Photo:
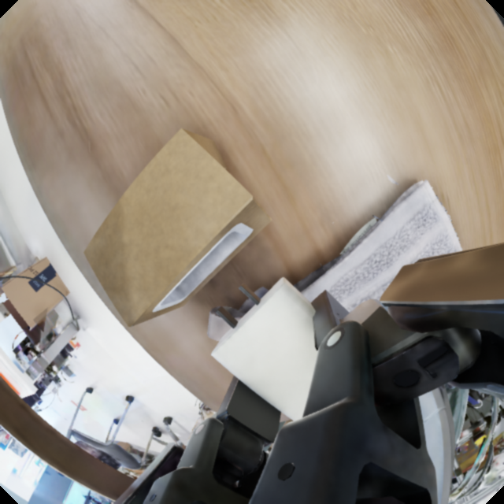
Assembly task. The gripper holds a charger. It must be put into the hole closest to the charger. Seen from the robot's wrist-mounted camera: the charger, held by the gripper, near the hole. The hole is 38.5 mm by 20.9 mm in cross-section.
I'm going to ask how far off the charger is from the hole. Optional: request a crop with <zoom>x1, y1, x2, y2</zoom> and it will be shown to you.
<zoom>130, 200, 410, 480</zoom>
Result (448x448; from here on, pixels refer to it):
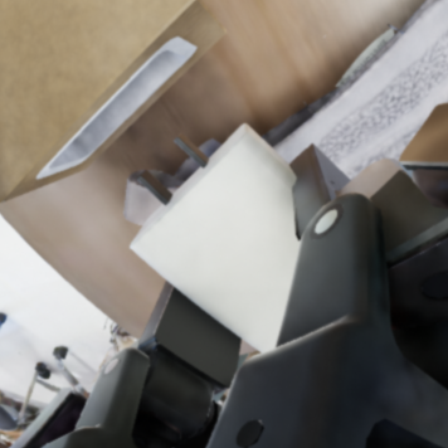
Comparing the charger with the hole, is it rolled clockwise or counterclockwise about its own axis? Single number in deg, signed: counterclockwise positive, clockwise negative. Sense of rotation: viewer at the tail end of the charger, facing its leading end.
-2
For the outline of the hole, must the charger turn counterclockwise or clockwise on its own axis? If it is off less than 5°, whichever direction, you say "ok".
ok
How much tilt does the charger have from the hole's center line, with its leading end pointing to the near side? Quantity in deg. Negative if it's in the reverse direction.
+4
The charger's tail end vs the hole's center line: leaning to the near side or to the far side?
far side
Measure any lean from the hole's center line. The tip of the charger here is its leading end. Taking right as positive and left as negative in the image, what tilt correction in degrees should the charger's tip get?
5°
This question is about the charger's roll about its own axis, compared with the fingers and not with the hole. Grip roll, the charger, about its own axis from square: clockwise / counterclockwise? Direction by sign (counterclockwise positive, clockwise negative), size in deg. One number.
-9
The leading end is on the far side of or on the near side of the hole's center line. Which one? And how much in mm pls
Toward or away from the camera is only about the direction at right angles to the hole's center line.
far side, 1.7 mm
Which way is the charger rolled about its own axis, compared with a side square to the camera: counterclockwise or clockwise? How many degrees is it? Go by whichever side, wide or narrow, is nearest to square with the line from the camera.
counterclockwise, 17°
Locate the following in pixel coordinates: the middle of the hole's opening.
(118, 111)
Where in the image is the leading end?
(159, 155)
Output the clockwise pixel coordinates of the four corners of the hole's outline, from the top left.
(163, 48), (187, 57), (86, 156), (43, 171)
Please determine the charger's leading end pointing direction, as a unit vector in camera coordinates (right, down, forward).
[-0.72, -0.69, 0.07]
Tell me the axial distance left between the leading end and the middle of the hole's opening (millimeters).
13.7 mm
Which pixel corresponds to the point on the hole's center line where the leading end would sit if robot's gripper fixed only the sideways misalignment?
(156, 157)
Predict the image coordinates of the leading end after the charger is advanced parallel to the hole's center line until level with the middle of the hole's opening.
(121, 111)
